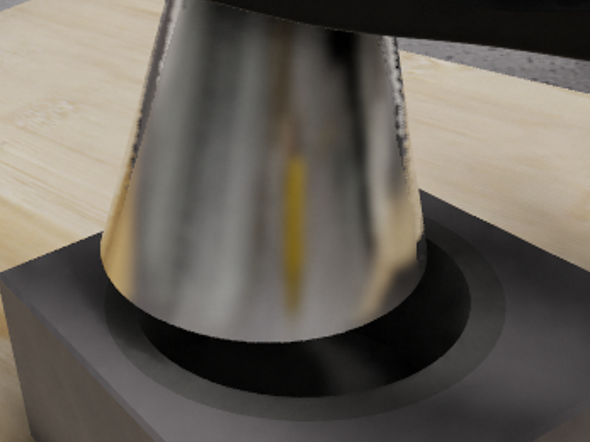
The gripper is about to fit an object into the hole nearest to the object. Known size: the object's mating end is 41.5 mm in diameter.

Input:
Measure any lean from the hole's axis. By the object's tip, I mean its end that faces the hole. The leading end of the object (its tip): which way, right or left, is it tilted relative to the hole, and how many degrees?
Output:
Left, 2.8°

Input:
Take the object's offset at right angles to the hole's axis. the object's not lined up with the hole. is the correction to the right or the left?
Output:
to the right

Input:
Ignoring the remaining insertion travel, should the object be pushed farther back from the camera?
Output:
No.

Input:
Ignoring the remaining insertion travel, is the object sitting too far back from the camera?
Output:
Yes.
